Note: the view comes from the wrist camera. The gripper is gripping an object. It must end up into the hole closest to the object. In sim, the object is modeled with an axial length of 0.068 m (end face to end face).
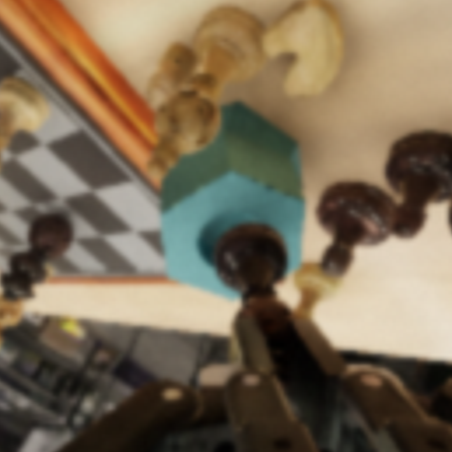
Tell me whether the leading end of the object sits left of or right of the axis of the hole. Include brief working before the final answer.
Leading end at (249, 253), hole at (232, 242)
Gap along the axis ≈ 15.2 mm
Pushed straight in, it lands at (245, 230)
Its miss has a component of 14.5 px right
Scale that way ≈ 2.5 px/mm
Offset = 14.5 / 2.5 = 5.8 mm
Answer: Right
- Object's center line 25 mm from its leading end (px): (257, 294)
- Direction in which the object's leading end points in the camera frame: [0.04, -0.65, 0.76]
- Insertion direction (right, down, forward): [0.05, -0.67, 0.74]
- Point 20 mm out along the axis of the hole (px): (236, 273)
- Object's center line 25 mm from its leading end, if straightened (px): (256, 295)
